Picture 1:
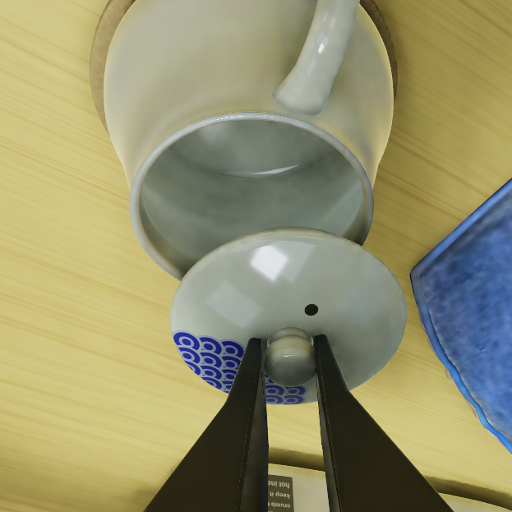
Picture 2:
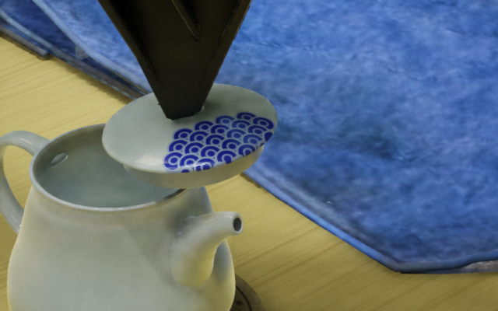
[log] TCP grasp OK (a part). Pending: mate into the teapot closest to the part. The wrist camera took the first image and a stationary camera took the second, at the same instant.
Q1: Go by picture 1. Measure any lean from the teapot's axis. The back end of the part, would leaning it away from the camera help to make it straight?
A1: Yes
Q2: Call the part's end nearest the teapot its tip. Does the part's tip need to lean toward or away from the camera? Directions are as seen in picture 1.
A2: It needs to lean toward the camera.
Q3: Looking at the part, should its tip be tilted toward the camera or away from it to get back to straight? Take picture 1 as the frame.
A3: toward
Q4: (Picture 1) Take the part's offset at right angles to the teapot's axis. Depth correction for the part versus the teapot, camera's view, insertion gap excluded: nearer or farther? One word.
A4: nearer
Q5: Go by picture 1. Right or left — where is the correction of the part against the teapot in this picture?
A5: Left
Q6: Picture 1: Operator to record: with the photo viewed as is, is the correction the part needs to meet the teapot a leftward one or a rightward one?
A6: Leftward
